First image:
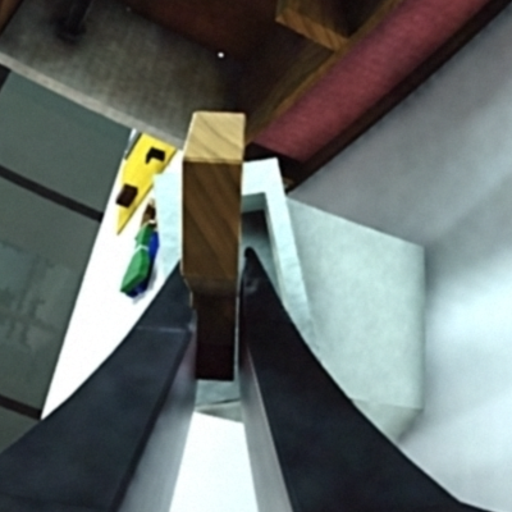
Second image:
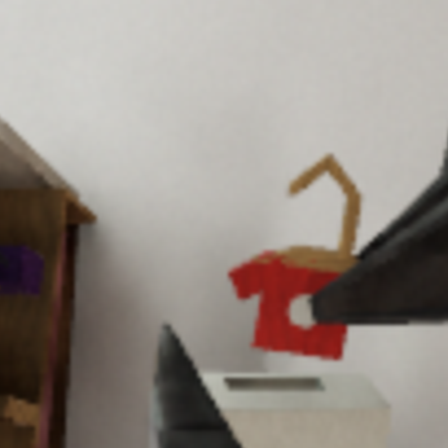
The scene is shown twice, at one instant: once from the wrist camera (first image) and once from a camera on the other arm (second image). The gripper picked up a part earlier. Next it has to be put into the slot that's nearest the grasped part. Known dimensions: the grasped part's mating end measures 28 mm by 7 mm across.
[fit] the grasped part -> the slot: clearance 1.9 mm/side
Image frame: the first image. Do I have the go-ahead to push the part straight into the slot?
Not yet. Tilt the part's tail end 5° away from the camera, pivoting on its leading end. Turn it 12° counterclockwise, as seen from its tail end. Shift the part 7.2 mm right and 5.3 mm away from the camera. Then slide it straight in.
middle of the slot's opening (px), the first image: (254, 255)
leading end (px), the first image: (222, 262)
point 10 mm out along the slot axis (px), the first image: (255, 243)
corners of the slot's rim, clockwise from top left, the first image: (221, 197), (265, 191), (290, 316), (242, 324)
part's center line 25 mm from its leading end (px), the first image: (219, 235)
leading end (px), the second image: (296, 351)
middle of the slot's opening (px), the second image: (274, 383)
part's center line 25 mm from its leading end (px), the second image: (310, 274)
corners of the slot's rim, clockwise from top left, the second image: (223, 377), (318, 377), (325, 389), (227, 389)
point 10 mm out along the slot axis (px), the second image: (277, 354)
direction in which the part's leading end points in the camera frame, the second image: [-0.13, 0.99, 0.00]
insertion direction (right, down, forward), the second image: [-0.04, 1.00, 0.00]
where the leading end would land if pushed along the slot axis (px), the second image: (292, 392)
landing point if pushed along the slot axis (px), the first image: (224, 278)

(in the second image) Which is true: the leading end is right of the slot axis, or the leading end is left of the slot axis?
right
